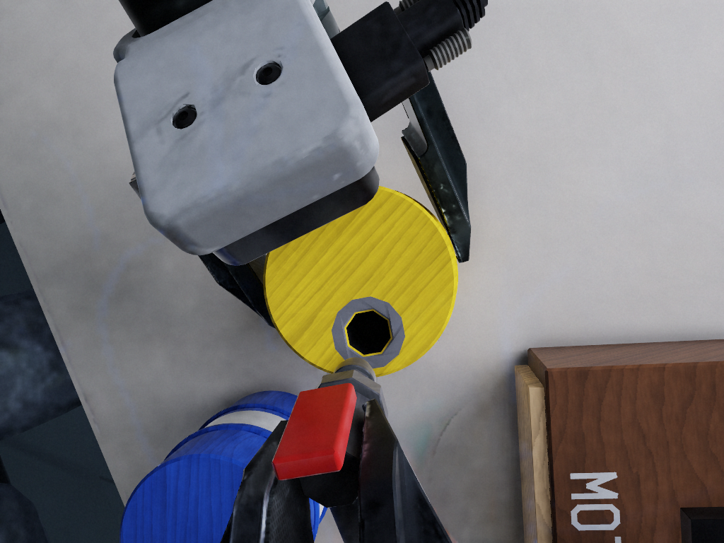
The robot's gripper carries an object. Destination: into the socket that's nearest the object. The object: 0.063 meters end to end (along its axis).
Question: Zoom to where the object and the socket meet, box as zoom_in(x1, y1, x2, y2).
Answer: zoom_in(240, 260, 420, 440)
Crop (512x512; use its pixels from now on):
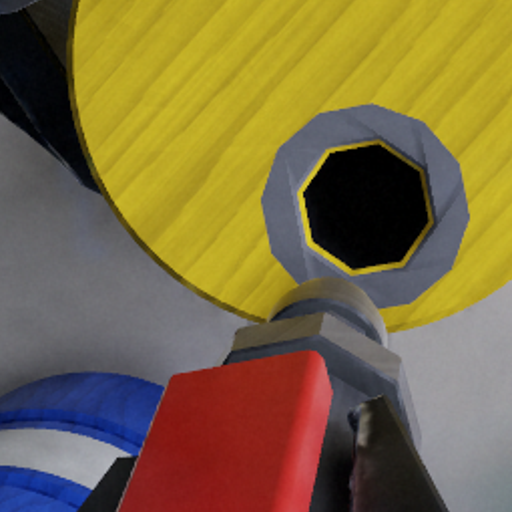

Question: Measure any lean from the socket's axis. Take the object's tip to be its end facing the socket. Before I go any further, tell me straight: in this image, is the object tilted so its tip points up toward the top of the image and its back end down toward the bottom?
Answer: Yes

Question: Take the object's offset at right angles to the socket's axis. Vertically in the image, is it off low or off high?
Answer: Low

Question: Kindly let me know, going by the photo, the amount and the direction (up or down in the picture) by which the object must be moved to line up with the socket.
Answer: Up, 9 mm

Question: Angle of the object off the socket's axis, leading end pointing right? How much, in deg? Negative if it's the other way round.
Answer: -1

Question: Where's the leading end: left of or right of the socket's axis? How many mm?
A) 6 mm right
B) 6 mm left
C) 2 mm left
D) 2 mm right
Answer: C
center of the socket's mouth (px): (365, 208)
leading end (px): (329, 320)
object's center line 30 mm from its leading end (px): (293, 478)
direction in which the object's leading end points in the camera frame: [0.09, -0.29, 0.95]

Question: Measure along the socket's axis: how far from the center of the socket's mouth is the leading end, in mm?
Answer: Hard to tell from nearly end-on: about 10 to 30 mm. A side view would help.
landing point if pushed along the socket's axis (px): (348, 288)
